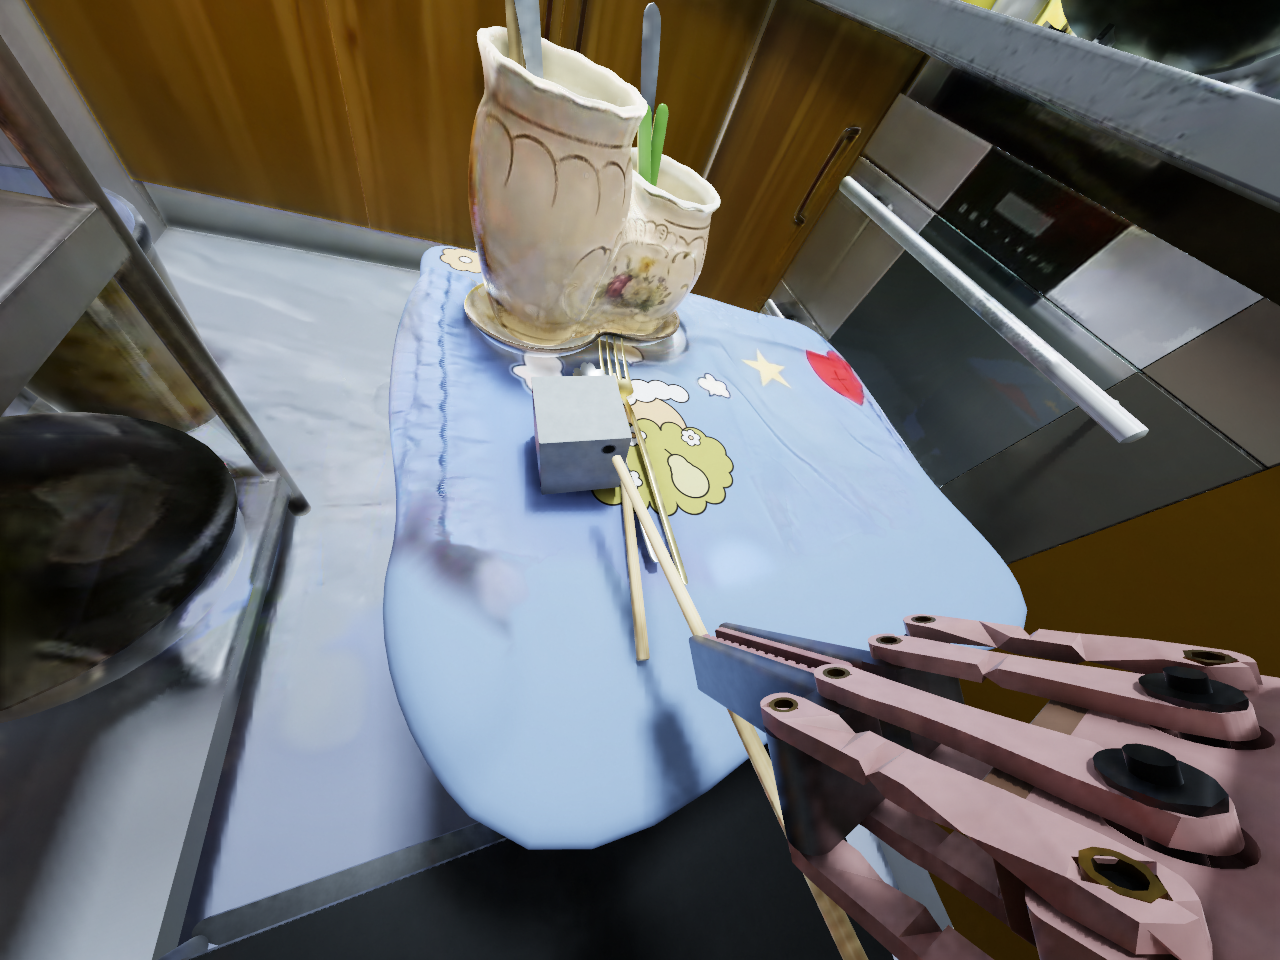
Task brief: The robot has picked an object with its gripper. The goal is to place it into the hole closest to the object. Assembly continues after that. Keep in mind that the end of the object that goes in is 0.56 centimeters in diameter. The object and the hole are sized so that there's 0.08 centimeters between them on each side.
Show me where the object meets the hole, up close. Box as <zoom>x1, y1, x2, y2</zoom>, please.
<zoom>560, 420, 660, 520</zoom>
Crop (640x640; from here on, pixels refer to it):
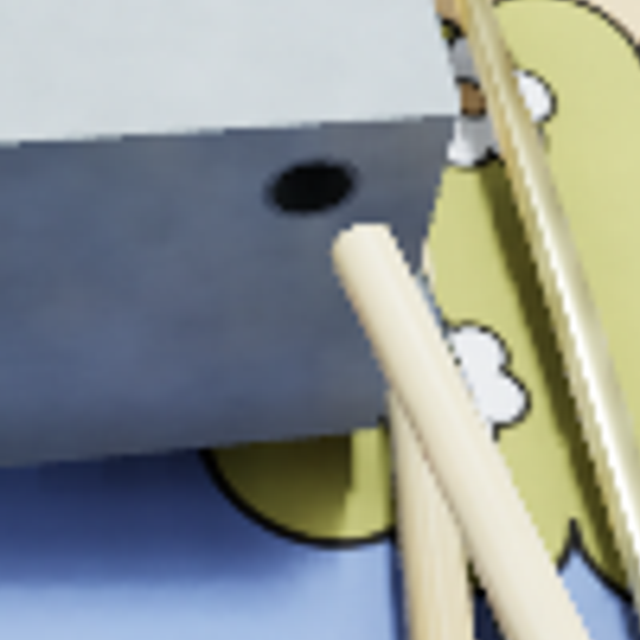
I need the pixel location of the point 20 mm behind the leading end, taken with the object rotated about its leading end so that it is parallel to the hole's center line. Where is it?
[407, 440]
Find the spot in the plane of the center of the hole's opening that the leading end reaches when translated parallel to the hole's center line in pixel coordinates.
[334, 144]
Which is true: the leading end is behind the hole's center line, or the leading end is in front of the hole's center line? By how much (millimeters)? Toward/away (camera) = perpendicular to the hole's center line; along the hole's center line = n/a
5.5 mm in front
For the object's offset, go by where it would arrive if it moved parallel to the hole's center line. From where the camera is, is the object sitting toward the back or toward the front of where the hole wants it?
front
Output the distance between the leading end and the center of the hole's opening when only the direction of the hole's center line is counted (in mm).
10.2
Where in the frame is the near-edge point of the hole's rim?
[305, 164]
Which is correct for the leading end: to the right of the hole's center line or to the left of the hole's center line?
right
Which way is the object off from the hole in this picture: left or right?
right
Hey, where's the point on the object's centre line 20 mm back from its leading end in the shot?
[448, 429]
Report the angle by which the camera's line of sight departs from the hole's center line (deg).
54
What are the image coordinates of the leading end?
[357, 239]
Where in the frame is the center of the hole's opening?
[311, 188]
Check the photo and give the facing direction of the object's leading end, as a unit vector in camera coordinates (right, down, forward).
[-0.39, -0.78, 0.48]
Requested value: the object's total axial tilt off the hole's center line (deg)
10
